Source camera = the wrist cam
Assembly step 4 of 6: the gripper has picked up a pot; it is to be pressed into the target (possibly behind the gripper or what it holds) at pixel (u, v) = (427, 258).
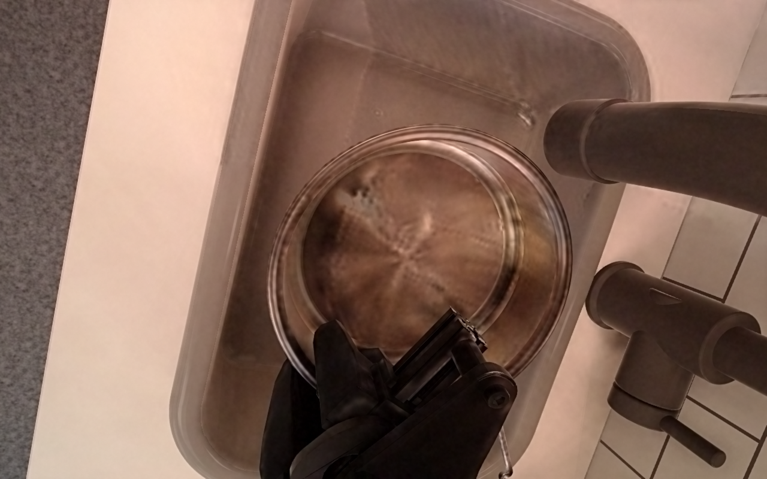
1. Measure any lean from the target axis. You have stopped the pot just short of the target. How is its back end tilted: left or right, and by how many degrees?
Left, 5°
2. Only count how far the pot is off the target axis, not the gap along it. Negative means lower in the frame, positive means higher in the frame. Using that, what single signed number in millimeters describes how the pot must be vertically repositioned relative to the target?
-11.5 mm
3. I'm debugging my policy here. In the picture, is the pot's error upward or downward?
Upward
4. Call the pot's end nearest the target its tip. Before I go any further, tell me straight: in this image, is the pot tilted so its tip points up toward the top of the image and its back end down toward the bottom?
Yes
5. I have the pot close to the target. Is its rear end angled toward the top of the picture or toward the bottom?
Bottom
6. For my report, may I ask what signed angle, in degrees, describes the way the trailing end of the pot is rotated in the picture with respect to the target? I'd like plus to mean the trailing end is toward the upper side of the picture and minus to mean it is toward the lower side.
-3°
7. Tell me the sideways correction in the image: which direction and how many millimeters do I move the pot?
Right, 20.5 mm
